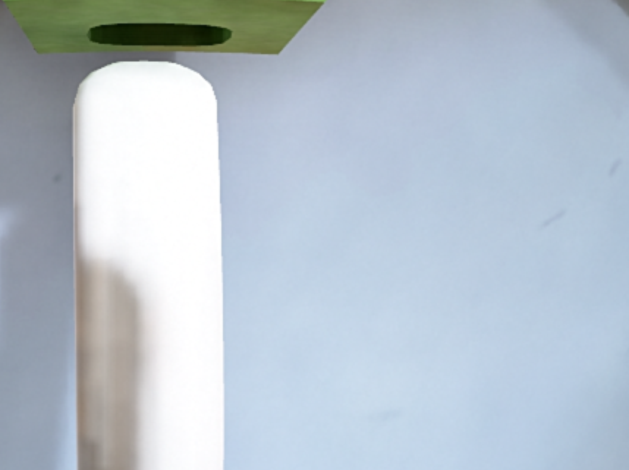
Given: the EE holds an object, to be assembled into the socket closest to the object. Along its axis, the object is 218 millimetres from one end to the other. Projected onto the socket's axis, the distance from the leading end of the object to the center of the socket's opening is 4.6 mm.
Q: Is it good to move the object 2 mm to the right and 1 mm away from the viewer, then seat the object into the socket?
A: No. Swing the object's rear end 11° away from the viewer, pivoting on its leading end. Then make that move, and guide it straight in.
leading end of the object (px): (143, 65)
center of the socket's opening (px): (159, 35)
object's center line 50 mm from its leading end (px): (148, 418)
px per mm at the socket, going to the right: 7.0
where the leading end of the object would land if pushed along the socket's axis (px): (143, 34)
